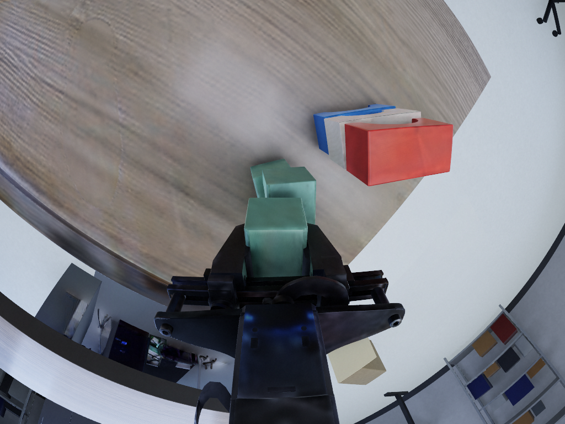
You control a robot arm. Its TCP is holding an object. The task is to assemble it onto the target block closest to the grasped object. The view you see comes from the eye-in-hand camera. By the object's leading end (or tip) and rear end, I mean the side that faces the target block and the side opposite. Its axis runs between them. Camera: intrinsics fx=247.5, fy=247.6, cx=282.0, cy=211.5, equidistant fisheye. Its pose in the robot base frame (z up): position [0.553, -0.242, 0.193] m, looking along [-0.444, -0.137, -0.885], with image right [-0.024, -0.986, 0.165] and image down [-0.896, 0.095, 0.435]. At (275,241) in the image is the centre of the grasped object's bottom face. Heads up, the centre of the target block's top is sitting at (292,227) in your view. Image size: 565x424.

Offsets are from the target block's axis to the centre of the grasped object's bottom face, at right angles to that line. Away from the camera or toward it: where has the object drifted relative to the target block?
Away from it

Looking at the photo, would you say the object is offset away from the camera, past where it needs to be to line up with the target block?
Yes

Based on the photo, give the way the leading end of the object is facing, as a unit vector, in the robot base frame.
[0.09, -0.11, -0.99]

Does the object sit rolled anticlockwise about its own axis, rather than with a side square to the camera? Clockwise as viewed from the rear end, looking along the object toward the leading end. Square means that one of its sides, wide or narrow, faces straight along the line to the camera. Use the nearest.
No

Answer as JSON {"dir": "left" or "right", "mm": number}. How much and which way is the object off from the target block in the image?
{"dir": "left", "mm": 12}

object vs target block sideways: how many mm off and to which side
12 mm, left

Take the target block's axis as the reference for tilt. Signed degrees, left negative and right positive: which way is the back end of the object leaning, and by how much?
-7°

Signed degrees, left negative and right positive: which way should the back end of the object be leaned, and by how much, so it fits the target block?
+7°

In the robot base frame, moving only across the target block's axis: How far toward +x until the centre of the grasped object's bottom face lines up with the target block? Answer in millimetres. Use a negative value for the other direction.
+4

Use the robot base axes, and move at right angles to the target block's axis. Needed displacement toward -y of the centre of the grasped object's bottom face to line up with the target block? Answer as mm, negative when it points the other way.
+12

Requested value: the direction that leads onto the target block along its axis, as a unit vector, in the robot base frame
[0.00, 0.00, -1.00]

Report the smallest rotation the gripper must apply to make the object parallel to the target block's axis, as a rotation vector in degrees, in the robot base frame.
[6, 5, 0]

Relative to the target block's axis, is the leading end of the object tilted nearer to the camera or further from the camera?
Nearer

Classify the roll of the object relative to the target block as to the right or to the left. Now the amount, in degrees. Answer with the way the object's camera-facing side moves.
1 deg right

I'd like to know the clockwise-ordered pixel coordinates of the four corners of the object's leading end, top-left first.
(248,197), (301,196), (297,275), (255,276)

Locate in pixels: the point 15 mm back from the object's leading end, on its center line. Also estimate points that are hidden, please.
(276,257)

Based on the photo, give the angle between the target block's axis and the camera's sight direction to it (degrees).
32

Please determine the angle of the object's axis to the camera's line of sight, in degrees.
38

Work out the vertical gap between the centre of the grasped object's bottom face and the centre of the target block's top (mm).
7

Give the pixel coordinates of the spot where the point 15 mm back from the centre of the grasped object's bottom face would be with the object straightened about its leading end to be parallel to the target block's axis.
(279,255)

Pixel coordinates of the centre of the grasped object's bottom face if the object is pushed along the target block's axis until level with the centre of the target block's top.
(274,235)
